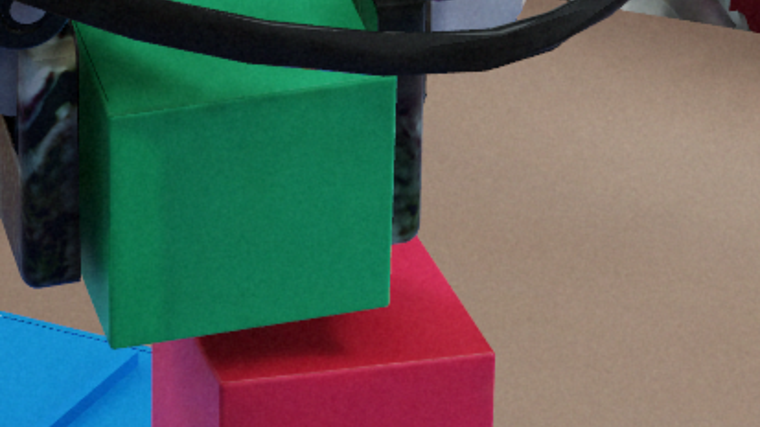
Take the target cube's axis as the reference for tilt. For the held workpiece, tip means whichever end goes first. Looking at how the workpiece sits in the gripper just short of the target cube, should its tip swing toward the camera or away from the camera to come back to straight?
Its tip should swing 11.5° toward the camera.
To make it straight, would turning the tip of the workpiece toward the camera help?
Yes
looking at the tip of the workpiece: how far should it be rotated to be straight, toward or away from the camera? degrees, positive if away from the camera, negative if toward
-11.5°
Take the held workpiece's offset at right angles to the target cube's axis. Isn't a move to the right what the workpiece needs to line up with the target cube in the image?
Yes
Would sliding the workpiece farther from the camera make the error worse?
No
